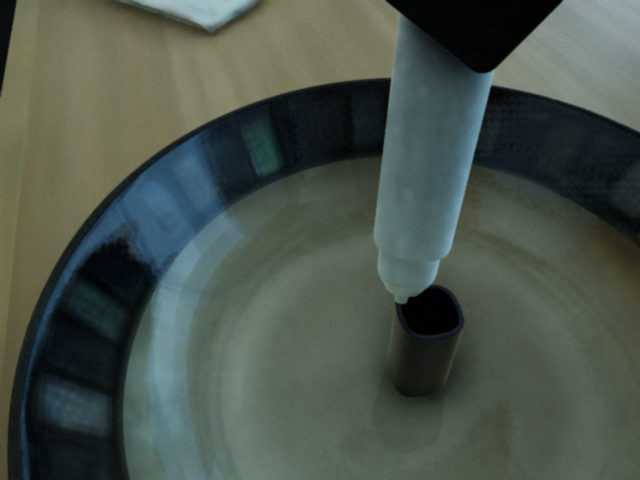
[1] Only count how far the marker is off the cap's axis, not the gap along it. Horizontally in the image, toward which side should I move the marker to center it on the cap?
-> The right.
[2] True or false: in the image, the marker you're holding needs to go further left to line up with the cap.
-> False
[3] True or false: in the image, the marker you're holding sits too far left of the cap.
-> True
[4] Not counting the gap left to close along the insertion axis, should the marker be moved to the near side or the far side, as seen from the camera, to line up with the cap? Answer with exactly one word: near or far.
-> far
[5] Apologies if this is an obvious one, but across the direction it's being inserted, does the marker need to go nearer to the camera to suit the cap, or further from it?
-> further
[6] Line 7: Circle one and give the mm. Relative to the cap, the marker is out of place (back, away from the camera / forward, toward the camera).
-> Forward, toward the camera, 2.3 mm
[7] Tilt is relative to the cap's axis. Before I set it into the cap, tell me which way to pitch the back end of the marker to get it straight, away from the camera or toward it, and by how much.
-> Toward the camera by 5°
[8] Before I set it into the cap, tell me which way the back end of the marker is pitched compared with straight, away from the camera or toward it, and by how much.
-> Away from the camera by 5°
